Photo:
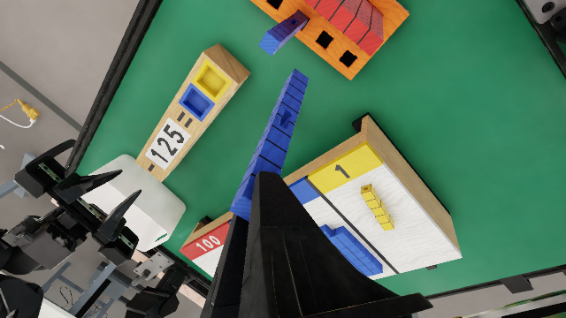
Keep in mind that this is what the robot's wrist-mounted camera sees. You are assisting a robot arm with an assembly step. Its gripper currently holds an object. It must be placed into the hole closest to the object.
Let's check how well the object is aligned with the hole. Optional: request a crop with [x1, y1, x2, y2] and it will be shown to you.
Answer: [250, 0, 380, 130]
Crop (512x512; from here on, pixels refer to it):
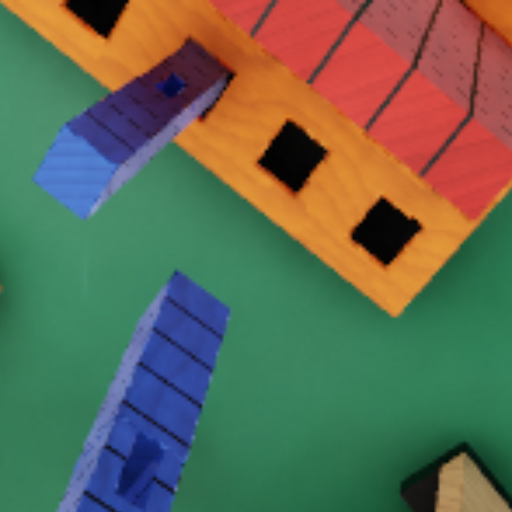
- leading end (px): (185, 314)
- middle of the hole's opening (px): (291, 157)
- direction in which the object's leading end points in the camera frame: [0.19, -0.63, 0.75]
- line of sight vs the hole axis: 15 deg
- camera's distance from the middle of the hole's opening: 36.6 cm
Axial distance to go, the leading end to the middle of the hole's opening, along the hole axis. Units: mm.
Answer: Hard to tell when looking along the axis: probably 101 to 139 mm. A side view would settle it.
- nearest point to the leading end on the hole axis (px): (193, 305)
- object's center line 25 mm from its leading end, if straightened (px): (155, 359)
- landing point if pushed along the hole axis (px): (285, 164)
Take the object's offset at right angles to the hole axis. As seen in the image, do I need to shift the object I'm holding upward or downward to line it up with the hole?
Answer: upward
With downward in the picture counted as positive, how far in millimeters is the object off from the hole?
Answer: +2.2 mm
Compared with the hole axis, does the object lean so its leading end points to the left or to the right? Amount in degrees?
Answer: 4 deg left
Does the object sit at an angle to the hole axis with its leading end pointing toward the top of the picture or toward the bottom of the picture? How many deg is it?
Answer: 4 deg up
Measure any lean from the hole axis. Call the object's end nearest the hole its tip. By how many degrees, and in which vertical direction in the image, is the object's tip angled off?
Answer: 4° up
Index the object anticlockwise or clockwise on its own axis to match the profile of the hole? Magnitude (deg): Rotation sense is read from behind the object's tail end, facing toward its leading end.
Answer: 1 deg anticlockwise
